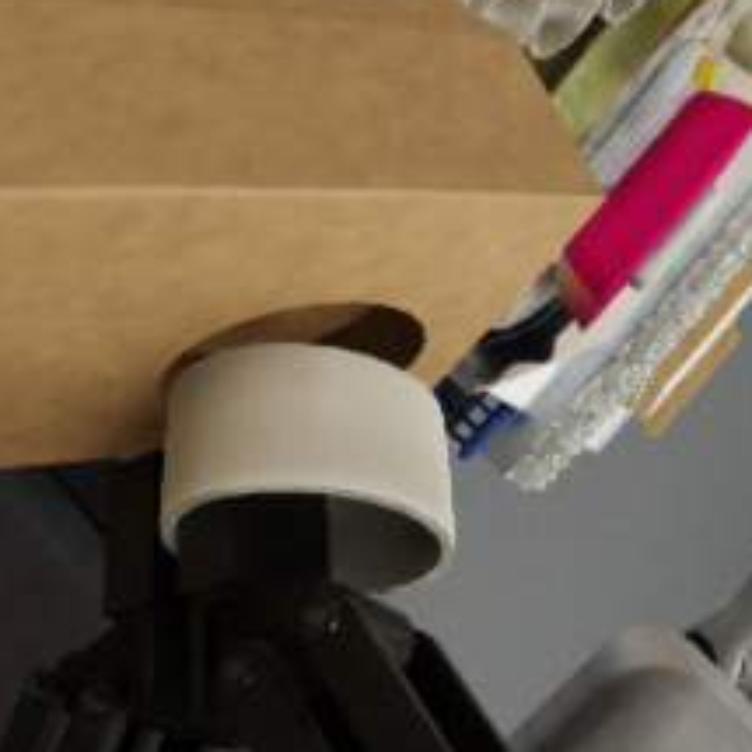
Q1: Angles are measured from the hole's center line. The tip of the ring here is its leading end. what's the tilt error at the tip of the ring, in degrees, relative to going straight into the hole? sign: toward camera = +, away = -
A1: -12°

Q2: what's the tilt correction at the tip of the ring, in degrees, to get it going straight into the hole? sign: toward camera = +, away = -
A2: +12°

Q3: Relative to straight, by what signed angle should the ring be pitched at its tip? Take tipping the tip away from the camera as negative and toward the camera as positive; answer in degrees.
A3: +12°

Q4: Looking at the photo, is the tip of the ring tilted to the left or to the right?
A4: To the right.

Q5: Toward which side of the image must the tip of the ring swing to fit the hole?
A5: Left

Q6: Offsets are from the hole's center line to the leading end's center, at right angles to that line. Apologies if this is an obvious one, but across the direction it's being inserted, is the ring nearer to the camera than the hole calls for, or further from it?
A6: further

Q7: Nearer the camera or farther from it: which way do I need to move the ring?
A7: Nearer the camera.
